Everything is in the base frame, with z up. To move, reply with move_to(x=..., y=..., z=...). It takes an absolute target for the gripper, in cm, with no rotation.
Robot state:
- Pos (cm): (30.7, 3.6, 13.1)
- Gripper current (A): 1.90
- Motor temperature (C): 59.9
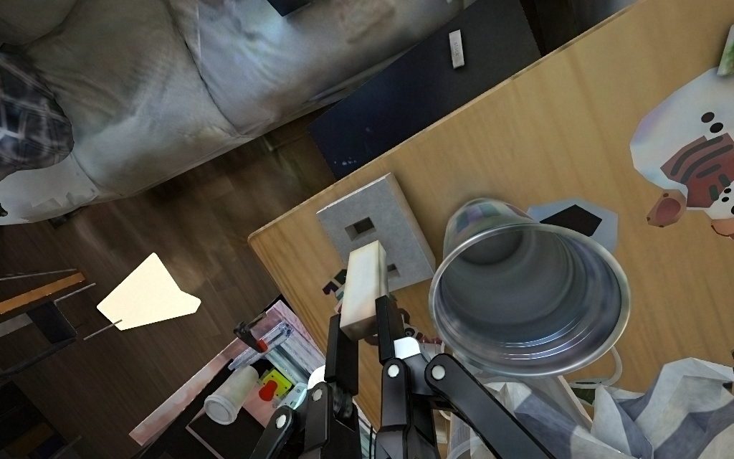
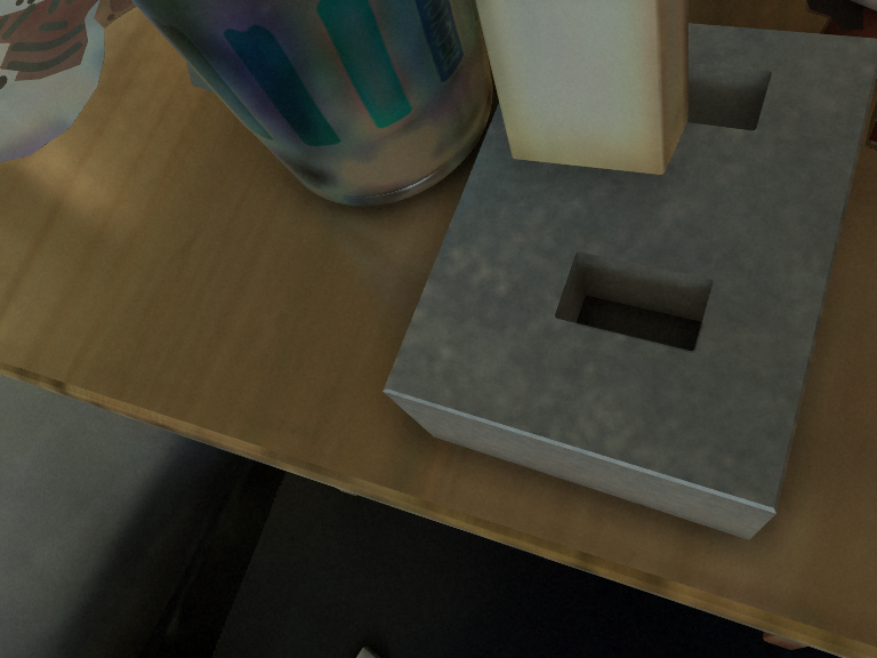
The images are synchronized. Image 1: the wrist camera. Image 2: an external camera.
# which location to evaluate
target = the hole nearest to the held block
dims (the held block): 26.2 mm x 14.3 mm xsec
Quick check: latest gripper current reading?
1.90 A

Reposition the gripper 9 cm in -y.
move_to(x=30.7, y=-5.4, z=13.1)
